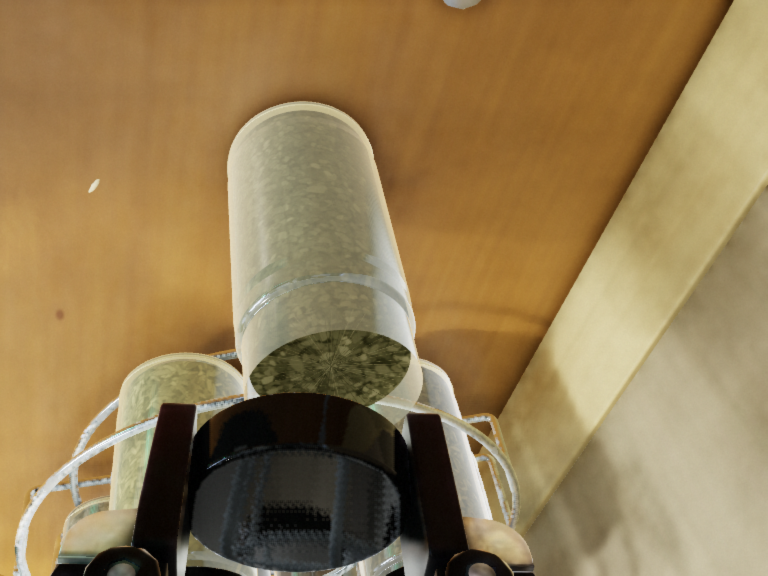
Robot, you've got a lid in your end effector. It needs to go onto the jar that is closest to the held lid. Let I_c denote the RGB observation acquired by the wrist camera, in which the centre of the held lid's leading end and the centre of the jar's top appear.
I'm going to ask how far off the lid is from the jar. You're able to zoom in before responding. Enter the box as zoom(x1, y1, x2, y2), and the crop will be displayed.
zoom(70, 176, 470, 576)
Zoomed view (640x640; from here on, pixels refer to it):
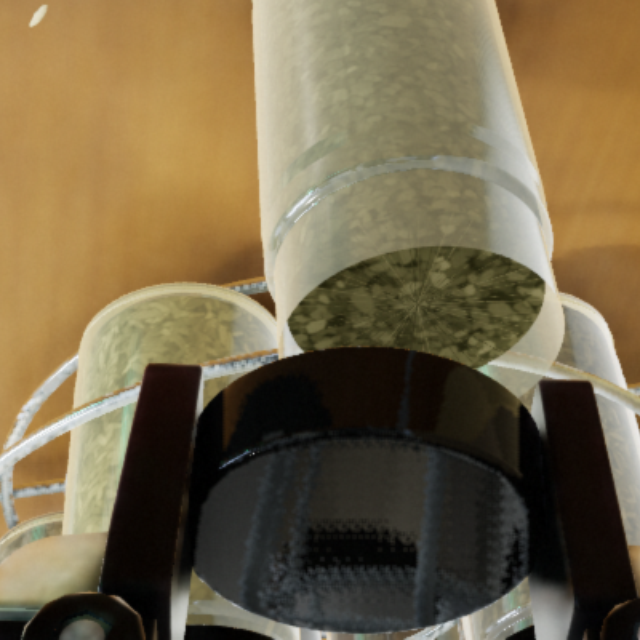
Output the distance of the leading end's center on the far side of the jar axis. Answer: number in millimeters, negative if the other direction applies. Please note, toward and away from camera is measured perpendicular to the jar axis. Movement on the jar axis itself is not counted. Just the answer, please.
+2
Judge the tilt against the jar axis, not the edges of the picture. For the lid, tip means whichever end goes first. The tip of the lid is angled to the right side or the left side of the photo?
It is angled to the right side.
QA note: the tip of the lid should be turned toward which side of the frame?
Left
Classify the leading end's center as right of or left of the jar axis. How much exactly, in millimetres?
Left, 9 mm
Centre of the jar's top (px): x=417, y=303
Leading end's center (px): x=367, y=458
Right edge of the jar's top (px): x=546, y=286
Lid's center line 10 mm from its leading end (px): x=365, y=525
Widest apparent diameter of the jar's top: 261 px
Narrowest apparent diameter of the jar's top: 171 px
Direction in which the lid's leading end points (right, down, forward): [-0.05, -0.68, 0.73]
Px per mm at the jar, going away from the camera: 4.7
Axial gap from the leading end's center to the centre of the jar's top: 23 mm
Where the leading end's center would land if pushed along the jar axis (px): x=353, y=320
